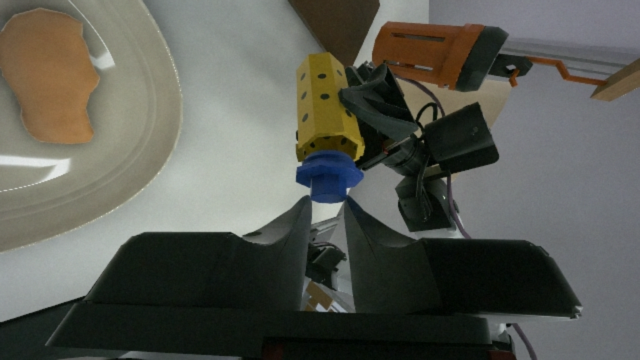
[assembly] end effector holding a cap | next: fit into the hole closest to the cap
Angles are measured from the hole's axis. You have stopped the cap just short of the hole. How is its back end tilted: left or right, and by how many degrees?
Left, 7°

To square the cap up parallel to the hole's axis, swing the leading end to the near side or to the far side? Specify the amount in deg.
Far side, 9 degrees

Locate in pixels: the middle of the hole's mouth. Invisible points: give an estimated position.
(330, 154)

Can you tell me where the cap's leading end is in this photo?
(328, 161)

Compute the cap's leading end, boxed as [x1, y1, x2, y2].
[304, 149, 353, 171]

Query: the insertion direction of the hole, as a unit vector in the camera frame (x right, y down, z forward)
[-0.08, -0.86, 0.50]

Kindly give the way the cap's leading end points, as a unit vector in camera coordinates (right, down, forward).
[0.03, -0.93, 0.36]

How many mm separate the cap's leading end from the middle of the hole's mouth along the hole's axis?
6 mm

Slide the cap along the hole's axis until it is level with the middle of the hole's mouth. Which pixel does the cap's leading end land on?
(327, 154)
